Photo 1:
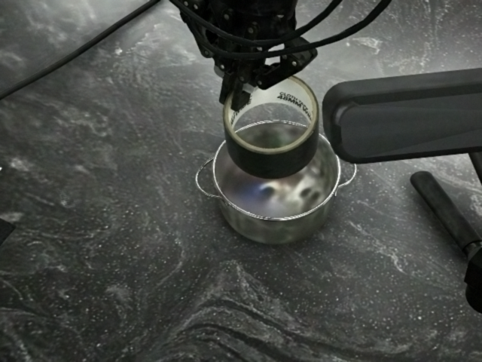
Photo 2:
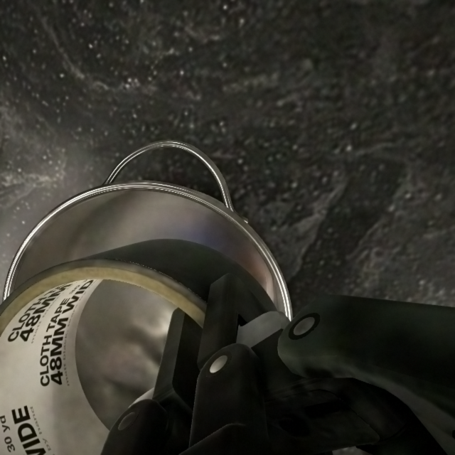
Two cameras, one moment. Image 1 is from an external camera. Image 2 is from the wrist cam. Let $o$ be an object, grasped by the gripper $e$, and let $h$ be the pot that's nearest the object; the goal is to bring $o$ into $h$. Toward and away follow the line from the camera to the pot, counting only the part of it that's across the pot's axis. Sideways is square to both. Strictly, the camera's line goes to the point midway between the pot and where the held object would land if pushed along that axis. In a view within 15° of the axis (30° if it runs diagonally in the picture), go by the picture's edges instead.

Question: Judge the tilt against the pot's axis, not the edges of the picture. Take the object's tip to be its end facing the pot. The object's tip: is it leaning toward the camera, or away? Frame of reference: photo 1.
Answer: away

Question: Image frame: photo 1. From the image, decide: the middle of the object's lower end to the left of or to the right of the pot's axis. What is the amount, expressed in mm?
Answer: left, 4 mm

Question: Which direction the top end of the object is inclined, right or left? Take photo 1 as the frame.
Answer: It is inclined to the left.

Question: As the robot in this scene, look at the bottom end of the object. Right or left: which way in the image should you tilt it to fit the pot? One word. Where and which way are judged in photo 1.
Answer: left

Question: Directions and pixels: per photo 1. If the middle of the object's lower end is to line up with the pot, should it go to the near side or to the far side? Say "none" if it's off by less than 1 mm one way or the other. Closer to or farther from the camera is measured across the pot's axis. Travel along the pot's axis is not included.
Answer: near side

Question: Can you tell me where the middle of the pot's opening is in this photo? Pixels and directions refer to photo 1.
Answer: (276, 168)

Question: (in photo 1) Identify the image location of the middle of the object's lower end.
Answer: (272, 138)

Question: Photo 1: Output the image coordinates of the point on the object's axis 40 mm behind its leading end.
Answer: (270, 116)

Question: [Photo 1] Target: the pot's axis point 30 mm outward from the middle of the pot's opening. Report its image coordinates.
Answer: (276, 147)

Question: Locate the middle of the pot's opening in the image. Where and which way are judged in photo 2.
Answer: (144, 328)

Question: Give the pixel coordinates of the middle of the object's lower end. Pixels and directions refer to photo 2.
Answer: (170, 359)

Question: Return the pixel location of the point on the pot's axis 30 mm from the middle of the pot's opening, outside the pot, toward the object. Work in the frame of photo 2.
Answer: (124, 361)

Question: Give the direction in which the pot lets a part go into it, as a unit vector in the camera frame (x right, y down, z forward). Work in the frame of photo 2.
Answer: [0.06, -0.18, 0.98]

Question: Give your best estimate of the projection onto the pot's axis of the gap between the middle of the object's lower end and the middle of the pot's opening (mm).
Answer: 26 mm

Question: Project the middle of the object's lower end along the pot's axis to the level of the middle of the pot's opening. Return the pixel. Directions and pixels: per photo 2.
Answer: (181, 331)

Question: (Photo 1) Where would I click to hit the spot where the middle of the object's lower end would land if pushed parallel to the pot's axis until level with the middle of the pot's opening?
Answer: (271, 155)

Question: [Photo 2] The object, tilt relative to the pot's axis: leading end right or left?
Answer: right

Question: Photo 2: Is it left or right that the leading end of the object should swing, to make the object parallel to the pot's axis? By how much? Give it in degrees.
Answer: left, 12°

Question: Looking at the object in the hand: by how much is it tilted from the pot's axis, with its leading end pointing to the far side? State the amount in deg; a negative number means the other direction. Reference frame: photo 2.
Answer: 1
